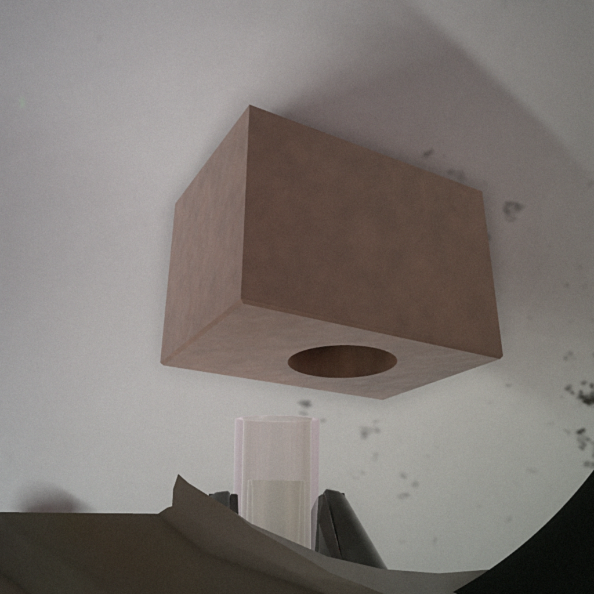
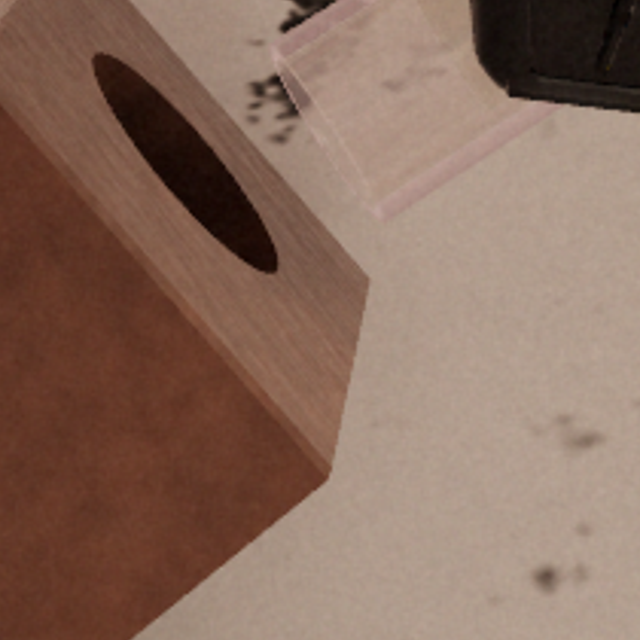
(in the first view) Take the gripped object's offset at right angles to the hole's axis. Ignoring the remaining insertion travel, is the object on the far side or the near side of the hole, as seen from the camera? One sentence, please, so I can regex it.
It is on the near side.
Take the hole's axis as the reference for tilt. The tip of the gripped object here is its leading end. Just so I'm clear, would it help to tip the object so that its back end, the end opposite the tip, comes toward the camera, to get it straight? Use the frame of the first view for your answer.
Yes
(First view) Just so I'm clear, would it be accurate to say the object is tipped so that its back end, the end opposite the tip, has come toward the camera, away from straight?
No
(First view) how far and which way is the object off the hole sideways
12.0 mm left
